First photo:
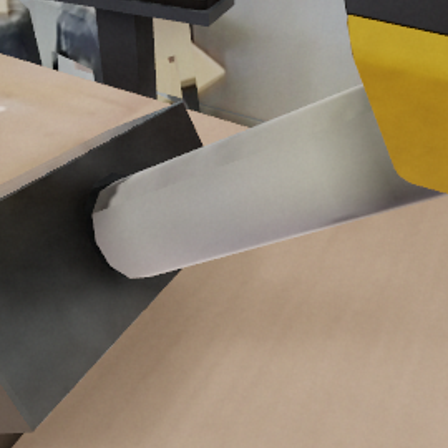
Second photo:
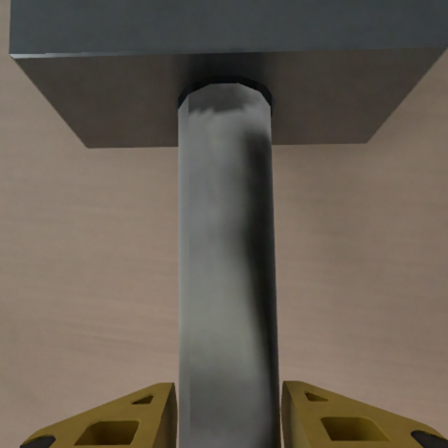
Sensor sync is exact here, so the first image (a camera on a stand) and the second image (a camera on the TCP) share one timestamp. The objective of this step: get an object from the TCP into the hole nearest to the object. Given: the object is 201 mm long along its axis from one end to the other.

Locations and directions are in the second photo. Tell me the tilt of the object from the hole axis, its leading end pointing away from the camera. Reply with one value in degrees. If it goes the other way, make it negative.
2.6
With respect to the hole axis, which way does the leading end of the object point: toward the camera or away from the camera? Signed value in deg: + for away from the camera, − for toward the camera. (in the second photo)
2.6
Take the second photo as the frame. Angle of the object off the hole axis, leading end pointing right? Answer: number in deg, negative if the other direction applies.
0.4
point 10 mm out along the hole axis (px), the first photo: (156, 216)
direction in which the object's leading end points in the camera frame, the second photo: [0.00, -0.99, 0.11]
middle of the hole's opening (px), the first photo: (127, 224)
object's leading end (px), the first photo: (132, 229)
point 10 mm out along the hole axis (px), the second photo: (225, 143)
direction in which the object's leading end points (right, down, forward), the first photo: [-0.85, 0.26, 0.46]
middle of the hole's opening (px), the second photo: (224, 109)
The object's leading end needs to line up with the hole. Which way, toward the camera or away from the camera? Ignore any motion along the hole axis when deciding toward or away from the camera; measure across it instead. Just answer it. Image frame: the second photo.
toward
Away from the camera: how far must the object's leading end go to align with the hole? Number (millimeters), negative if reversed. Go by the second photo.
-1.6
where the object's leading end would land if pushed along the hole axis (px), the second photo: (224, 113)
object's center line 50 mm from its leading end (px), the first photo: (292, 176)
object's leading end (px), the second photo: (224, 115)
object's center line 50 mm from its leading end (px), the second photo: (224, 283)
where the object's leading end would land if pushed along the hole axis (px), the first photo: (130, 229)
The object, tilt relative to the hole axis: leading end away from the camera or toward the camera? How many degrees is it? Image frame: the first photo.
away, 1.2°
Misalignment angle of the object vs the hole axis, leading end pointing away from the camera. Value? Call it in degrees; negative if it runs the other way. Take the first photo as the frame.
1.2
